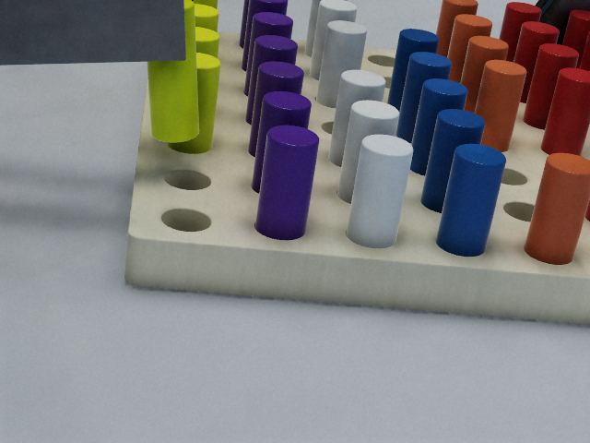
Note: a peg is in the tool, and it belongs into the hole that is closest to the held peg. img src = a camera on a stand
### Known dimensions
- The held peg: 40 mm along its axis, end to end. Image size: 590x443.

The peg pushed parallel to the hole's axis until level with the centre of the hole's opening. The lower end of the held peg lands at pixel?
[172, 169]
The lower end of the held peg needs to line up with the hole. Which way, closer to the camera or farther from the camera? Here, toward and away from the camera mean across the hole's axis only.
closer
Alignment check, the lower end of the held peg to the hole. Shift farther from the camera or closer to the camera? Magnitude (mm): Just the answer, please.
5.9 mm closer
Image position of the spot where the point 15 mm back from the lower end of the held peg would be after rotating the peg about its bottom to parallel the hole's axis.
[179, 86]
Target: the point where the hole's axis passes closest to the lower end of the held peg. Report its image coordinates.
[191, 143]
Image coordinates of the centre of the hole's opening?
[187, 179]
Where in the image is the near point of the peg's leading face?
[174, 143]
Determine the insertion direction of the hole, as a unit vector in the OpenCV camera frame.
[-0.13, 0.89, 0.45]
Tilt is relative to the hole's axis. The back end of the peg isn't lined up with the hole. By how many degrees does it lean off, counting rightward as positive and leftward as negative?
-7°
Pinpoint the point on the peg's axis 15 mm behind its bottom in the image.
[173, 86]
